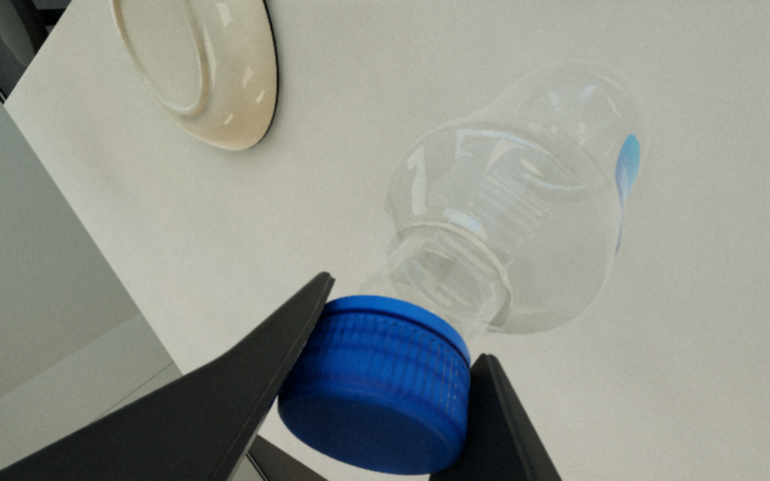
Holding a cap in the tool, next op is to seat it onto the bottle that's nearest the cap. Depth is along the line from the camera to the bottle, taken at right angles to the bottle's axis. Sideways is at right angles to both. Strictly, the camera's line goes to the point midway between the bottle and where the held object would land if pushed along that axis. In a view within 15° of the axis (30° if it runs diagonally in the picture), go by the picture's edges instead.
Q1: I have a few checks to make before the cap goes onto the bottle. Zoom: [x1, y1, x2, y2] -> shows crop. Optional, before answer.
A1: [250, 211, 520, 481]
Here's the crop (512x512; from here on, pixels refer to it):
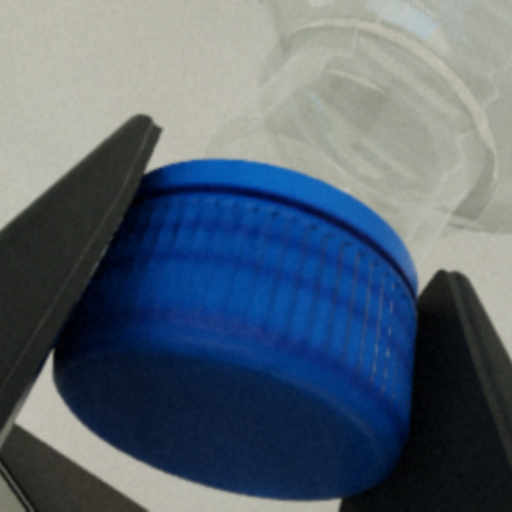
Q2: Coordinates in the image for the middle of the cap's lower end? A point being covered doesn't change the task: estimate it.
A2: (257, 263)
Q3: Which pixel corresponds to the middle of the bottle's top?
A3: (297, 218)
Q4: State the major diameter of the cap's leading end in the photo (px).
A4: 317
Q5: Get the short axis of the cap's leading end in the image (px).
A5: 175
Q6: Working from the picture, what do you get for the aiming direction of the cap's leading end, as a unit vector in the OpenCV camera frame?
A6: [0.21, -0.64, 0.74]
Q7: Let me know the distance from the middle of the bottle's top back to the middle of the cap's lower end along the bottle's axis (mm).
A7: 7.7
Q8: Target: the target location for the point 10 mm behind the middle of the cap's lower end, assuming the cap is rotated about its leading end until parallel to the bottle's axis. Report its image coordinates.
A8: (196, 337)
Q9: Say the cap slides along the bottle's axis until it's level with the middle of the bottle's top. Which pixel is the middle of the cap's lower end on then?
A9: (297, 216)
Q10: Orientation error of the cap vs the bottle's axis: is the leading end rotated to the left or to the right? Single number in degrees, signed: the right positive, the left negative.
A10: -23
